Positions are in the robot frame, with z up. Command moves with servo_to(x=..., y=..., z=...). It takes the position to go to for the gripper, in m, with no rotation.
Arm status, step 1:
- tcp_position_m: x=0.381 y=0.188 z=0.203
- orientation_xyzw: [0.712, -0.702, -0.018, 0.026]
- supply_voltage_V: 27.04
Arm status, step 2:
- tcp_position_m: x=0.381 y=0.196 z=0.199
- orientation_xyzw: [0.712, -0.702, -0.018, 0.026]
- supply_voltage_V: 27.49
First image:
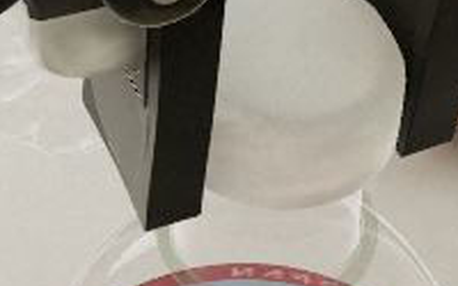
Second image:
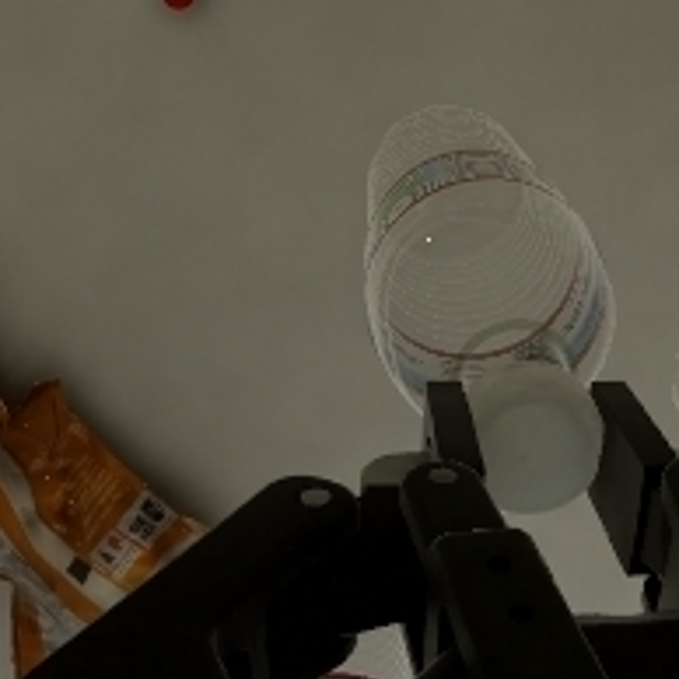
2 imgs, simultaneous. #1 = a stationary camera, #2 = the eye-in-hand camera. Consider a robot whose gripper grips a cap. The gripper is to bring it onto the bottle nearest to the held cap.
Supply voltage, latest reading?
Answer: 27.49 V

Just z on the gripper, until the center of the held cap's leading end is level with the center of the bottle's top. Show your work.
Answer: Now at x=0.381 y=0.196 z=0.199
Move by x=0.000 y=0.000 z=-0.008
x: 0.381 + 0.000 = 0.381
y: 0.196 + 0.000 = 0.196
z: 0.199 - 0.008 = 0.191
Answer: servo_to(x=0.381, y=0.196, z=0.191)

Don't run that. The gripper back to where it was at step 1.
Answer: servo_to(x=0.381, y=0.188, z=0.203)
